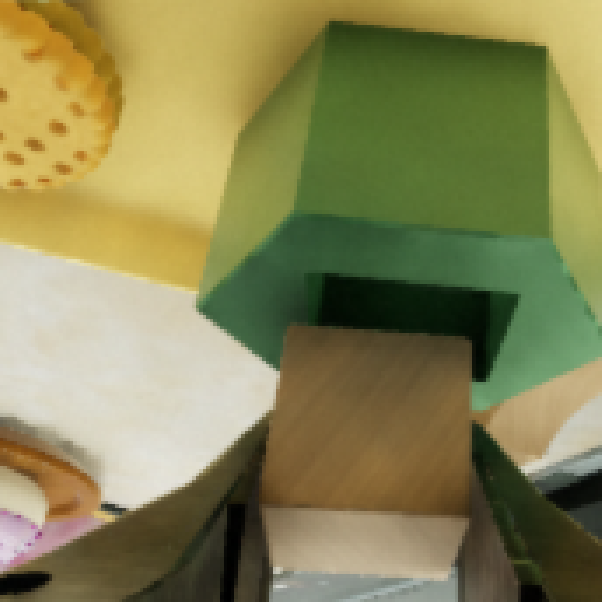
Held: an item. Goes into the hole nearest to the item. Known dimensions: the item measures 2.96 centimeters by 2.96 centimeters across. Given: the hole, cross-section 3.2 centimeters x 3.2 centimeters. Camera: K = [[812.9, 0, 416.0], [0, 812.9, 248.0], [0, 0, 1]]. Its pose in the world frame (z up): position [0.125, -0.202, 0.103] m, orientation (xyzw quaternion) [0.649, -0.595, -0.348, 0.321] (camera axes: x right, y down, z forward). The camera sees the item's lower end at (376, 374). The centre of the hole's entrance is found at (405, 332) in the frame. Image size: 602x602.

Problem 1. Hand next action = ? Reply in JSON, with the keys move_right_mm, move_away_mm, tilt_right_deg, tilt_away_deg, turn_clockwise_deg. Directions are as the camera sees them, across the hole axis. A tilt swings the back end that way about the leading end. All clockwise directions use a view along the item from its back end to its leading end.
{"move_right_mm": 4.3, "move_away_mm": -11.2, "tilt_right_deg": -1, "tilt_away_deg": 5, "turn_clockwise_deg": 1}
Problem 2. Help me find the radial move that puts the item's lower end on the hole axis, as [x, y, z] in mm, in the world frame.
[11.1, -4.5, 0.0]
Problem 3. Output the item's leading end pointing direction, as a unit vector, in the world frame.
[-0.08, 0.03, -1.00]
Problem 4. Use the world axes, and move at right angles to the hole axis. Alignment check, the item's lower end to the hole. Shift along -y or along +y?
-y
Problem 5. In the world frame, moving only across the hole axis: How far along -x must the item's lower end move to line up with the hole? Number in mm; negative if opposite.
-11
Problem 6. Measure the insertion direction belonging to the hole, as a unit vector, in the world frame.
[0.00, 0.00, -1.00]
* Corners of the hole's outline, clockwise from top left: (305, 271), (521, 293), (487, 382), (310, 364)
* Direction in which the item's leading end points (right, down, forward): [0.04, -0.78, 0.62]
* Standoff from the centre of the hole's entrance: 3 mm
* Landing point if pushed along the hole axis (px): (377, 359)
